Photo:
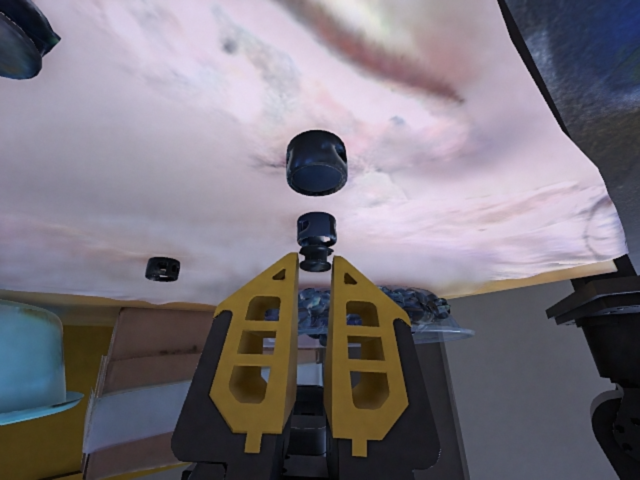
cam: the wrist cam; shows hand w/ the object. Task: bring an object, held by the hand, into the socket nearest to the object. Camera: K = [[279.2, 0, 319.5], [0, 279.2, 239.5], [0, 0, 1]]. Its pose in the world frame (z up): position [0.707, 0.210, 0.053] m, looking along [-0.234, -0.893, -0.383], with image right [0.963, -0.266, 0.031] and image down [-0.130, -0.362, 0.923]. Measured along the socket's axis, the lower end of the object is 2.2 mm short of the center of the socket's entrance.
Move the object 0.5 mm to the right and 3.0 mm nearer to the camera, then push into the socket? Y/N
No. Tilt the object's rear end 3.9° to the right, pivoting on its leading end. Then make that move, and slide it straight in.

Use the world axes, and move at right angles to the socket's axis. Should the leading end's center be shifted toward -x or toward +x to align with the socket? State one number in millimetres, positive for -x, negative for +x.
-1.3

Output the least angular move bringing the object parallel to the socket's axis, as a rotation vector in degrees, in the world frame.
[1, 4, 0]

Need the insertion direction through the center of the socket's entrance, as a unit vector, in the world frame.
[0.00, 0.00, -1.00]
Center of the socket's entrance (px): [317, 242]
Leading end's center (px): [316, 250]
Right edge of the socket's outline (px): [333, 242]
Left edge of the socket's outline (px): [300, 243]
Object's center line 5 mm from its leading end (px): [315, 261]
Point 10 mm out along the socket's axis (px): [317, 266]
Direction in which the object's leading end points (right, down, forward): [0.04, -0.92, 0.39]
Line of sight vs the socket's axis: 68.0°
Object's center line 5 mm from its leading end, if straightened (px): [316, 261]
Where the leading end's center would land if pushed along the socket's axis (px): [315, 245]
